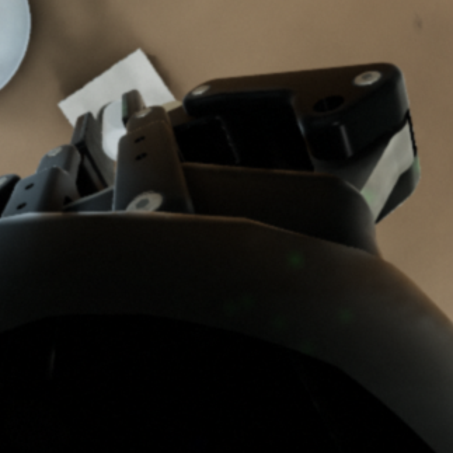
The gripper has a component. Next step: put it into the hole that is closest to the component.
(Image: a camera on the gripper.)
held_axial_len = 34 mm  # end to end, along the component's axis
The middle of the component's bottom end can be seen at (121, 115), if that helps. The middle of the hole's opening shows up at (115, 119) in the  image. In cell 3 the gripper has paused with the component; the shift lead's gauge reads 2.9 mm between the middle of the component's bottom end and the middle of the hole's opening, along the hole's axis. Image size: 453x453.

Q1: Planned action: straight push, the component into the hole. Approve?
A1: No. Tilt the component's back end 14 degrees toward the top of the picture, pivoting on its leading end. Shift the component 2.7 mm to the left and 2.0 mm toward the bottom of the picture. Then push it straight in.
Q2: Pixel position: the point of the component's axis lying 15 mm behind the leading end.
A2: (122, 127)
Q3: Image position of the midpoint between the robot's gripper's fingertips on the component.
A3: (118, 126)
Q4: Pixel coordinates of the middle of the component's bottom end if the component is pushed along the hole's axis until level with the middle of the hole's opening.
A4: (121, 115)
